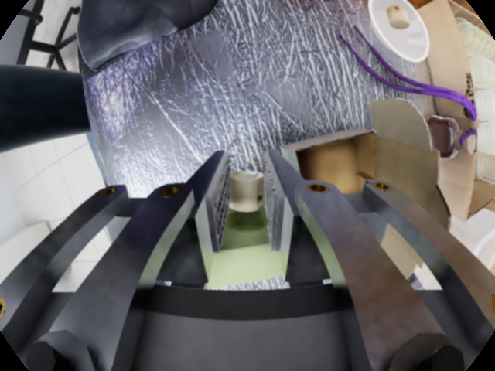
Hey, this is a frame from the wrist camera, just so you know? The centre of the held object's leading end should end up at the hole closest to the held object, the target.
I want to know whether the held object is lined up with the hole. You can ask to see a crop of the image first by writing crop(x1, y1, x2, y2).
crop(180, 140, 280, 240)
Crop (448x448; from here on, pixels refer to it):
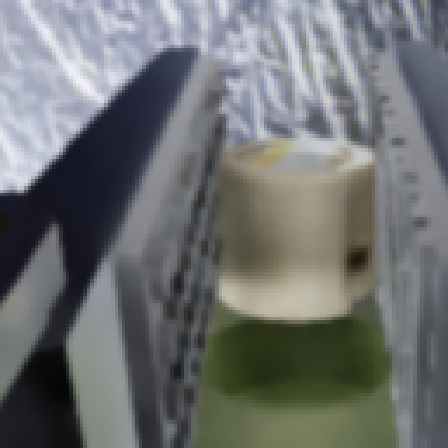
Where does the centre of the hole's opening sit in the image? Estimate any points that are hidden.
(299, 355)
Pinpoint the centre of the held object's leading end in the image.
(297, 291)
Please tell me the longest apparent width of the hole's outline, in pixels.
203 px
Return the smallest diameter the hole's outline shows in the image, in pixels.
95 px
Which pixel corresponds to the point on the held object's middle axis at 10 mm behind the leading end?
(296, 210)
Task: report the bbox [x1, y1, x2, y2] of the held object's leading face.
[215, 263, 378, 325]
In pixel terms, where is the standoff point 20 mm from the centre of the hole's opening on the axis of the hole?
(293, 188)
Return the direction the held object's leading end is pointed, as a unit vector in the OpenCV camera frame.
[0.00, 0.96, 0.29]
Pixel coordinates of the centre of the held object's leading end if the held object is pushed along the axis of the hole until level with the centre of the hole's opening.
(298, 333)
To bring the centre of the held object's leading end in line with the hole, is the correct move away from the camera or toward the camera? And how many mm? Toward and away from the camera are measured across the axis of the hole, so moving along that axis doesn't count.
toward, 5.6 mm
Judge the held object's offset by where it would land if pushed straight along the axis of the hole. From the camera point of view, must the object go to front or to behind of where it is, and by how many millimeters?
To front, 5.6 mm
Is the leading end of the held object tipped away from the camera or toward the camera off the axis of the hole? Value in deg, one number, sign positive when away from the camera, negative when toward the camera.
-1
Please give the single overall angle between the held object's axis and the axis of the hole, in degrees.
2°
